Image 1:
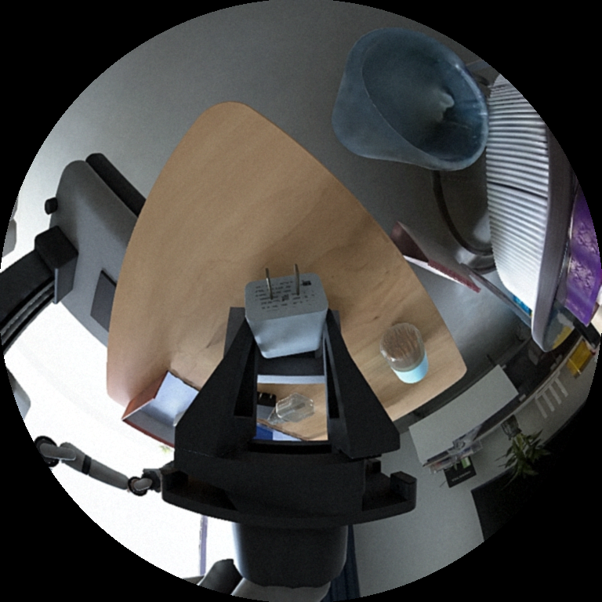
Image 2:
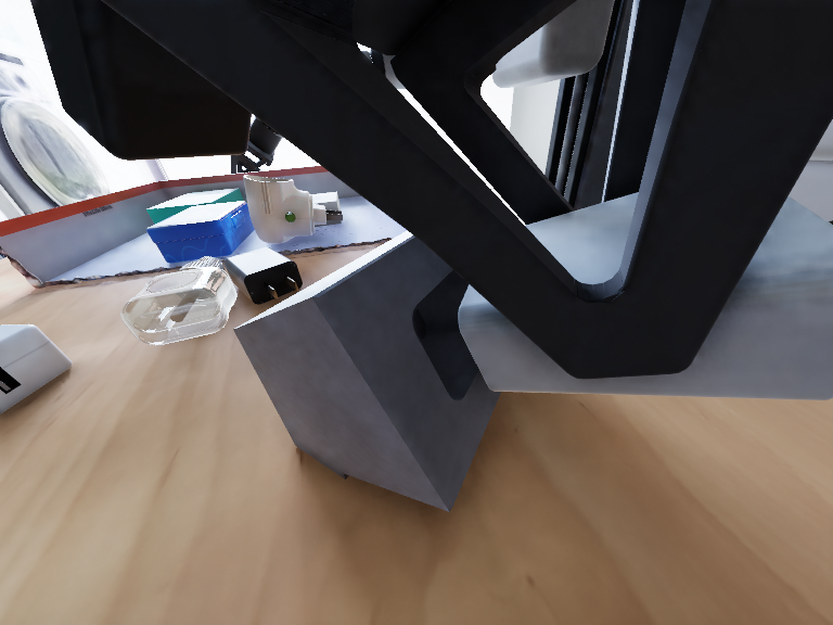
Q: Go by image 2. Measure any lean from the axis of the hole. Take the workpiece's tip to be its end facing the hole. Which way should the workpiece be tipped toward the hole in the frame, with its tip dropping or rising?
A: dropping
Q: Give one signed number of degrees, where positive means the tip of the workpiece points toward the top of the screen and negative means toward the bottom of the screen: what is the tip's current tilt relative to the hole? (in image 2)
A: 2.8
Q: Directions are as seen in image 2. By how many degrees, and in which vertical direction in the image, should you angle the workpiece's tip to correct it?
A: 2.8° down
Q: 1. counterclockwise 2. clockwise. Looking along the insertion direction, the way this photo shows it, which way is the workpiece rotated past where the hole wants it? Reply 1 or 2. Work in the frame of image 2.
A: 1
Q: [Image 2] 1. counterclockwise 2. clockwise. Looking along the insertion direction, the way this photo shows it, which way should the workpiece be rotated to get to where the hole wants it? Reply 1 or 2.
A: 2
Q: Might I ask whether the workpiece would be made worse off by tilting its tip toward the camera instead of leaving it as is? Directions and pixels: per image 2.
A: Yes
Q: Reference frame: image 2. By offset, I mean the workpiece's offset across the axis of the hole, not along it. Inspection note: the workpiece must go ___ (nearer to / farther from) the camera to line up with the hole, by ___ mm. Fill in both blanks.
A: Nearer to, 3 mm
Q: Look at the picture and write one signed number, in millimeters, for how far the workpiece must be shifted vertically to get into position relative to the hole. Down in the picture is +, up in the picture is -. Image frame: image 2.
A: +2 mm
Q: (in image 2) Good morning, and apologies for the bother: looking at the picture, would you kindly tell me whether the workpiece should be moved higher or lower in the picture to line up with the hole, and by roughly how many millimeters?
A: Lower, by 2 mm
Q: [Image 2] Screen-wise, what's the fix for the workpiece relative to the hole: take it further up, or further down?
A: Take it further down on the screen.
